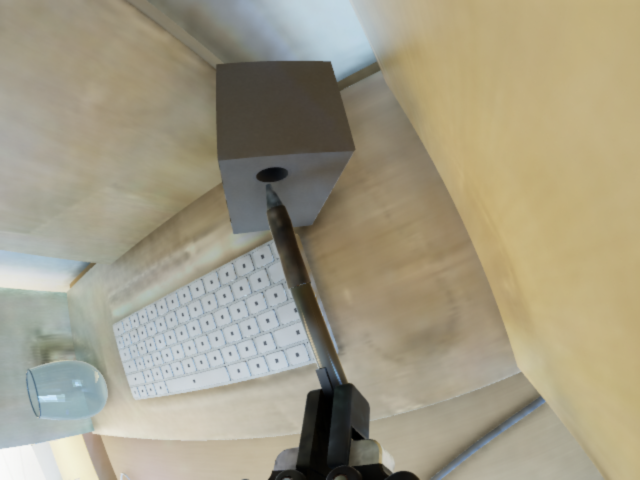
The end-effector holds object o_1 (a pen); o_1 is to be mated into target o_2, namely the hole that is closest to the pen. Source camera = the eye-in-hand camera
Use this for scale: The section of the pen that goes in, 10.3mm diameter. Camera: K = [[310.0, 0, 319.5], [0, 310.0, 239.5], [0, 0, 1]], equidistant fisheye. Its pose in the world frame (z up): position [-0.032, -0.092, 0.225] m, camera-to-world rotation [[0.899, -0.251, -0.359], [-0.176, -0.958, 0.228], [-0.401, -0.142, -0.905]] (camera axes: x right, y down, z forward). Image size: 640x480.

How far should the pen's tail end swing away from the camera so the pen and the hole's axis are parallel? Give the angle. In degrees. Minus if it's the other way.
-1

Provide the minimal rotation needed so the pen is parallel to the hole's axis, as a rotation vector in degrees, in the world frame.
[-5, 0, -8]

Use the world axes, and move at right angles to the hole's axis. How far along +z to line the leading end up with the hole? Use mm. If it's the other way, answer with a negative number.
3.5

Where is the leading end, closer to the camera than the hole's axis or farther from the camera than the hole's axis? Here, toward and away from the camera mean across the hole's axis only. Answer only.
Farther

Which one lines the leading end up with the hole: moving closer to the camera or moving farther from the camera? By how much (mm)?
Closer, 5.4 mm

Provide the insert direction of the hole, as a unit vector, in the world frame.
[0.00, 1.00, 0.00]

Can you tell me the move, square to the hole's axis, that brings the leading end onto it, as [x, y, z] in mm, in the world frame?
[4.9, 0.0, 3.5]

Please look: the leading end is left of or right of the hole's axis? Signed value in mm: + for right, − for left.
-2.6

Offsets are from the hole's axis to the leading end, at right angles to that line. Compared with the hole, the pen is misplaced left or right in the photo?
Left

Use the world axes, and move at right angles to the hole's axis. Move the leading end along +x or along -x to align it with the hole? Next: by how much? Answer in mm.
+x, 4.9 mm

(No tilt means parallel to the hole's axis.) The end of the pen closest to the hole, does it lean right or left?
It leans left.
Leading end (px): (268, 184)
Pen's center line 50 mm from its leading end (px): (301, 285)
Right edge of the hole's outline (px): (288, 172)
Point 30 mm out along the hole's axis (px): (281, 237)
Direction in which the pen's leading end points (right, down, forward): [-0.33, -0.93, 0.19]
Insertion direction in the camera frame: [-0.18, -0.96, 0.23]
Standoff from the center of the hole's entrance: 2.1 mm
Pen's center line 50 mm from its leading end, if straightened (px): (283, 289)
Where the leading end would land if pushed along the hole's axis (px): (267, 180)
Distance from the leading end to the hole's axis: 6.0 mm
